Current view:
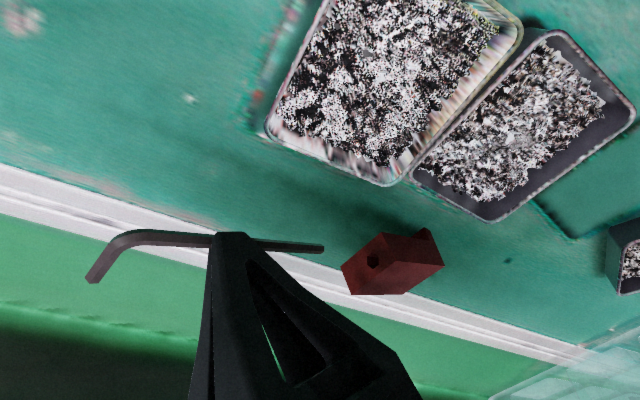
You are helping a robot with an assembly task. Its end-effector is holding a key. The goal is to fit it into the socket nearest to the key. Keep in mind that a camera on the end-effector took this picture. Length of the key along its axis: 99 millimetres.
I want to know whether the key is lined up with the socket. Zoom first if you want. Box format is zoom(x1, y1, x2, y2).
zoom(260, 190, 410, 340)
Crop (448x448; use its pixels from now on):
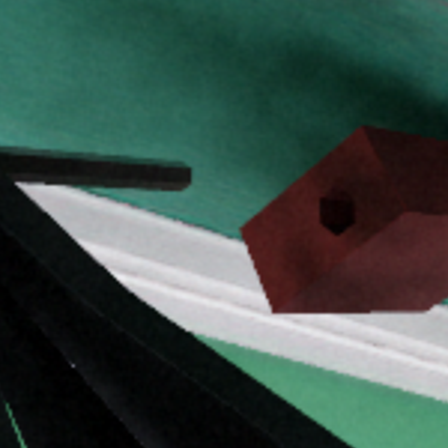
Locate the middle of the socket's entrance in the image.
(336, 210)
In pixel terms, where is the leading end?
(181, 176)
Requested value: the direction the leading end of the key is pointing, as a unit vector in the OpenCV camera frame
[0.64, 0.16, 0.76]
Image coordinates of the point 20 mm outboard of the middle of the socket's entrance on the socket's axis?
(265, 203)
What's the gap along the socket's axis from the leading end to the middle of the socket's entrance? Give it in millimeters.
32.5 mm
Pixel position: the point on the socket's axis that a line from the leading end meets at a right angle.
(214, 198)
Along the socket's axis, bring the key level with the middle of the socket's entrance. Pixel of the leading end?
(302, 190)
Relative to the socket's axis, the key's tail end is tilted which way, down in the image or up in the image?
down
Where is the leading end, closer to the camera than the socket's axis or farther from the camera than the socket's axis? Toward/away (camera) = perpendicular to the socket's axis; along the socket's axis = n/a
farther
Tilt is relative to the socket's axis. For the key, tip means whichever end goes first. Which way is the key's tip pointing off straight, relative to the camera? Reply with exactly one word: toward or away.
away
